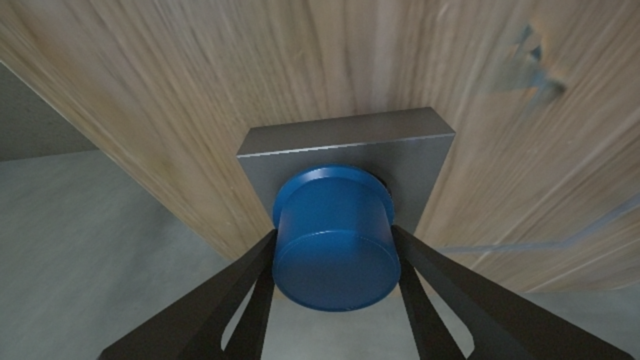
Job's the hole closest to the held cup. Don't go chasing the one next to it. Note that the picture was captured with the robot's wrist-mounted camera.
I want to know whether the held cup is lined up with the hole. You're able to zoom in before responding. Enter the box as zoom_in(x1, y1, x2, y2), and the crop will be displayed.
zoom_in(200, 70, 450, 320)
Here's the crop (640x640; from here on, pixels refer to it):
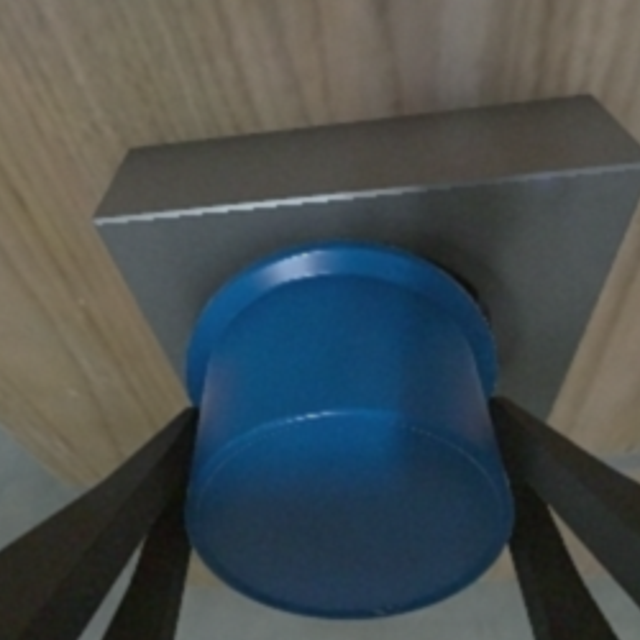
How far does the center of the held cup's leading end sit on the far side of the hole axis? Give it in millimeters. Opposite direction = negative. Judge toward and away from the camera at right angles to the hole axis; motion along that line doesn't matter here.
-7.3
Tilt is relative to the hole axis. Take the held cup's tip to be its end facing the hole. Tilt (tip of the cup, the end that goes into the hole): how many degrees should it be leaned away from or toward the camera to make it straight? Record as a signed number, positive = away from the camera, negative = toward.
-16°
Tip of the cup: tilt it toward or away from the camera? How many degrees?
Toward, 16°
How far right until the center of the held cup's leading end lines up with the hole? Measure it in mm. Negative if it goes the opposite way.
+4.0
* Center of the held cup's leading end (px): (338, 376)
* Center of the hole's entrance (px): (351, 351)
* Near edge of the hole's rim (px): (346, 247)
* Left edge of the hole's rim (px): (217, 358)
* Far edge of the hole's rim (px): (354, 421)
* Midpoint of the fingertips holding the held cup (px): (341, 422)
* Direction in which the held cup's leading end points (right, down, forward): [0.02, -0.48, 0.88]
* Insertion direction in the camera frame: [0.01, -0.70, 0.71]
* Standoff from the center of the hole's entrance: 13.7 mm
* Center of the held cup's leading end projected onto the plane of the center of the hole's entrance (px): (337, 336)
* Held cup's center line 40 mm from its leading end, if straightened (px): (346, 532)
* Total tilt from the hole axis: 16°
